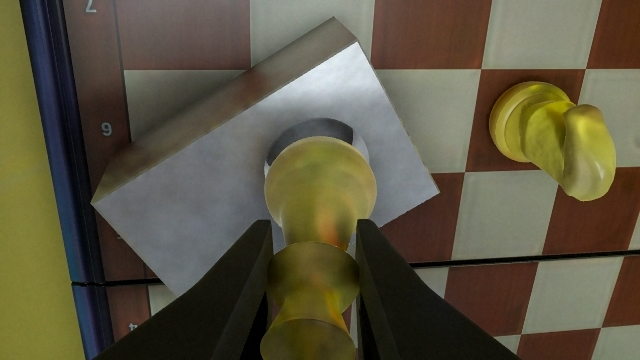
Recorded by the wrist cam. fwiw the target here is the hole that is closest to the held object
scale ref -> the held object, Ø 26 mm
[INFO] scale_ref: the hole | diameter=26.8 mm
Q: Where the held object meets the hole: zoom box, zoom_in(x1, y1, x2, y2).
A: zoom_in(200, 30, 530, 360)
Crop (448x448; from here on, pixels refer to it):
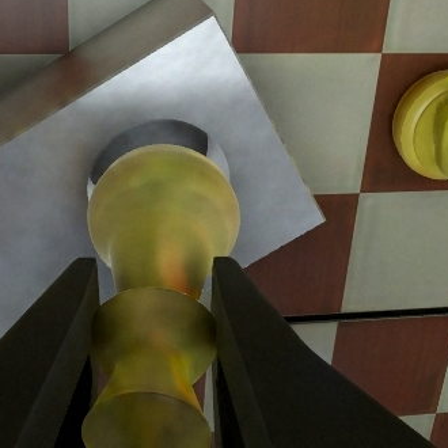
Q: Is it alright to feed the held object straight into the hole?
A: Not yet. Tilt the held object's tail end 13.6° right and 5.0° to the near side, pivoting on its leading end. Then guide it straight in.
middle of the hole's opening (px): [159, 187]
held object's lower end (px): [164, 203]
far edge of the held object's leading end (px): [185, 256]
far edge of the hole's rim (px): [181, 246]
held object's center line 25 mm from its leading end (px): [157, 296]
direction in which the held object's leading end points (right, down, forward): [0.05, -0.56, 0.83]
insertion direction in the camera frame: [-0.15, -0.42, 0.89]
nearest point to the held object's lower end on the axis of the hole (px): [166, 204]
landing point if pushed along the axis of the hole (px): [158, 185]
